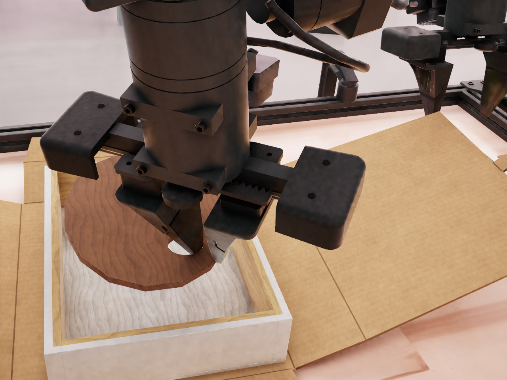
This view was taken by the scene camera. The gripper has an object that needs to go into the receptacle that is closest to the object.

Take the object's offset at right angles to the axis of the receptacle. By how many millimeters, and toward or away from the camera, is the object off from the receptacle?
5.1 mm toward the camera.
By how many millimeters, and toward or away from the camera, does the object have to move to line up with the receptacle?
5.1 mm away from the camera.
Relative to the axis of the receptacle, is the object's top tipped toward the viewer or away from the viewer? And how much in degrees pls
Away, 1.3 degrees
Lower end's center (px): (147, 213)
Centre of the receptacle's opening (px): (152, 231)
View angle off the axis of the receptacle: 51.5 degrees
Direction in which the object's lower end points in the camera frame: [-0.08, 0.83, 0.55]
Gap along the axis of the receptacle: 20.8 mm
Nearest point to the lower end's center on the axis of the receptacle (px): (151, 209)
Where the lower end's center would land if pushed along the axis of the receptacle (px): (147, 236)
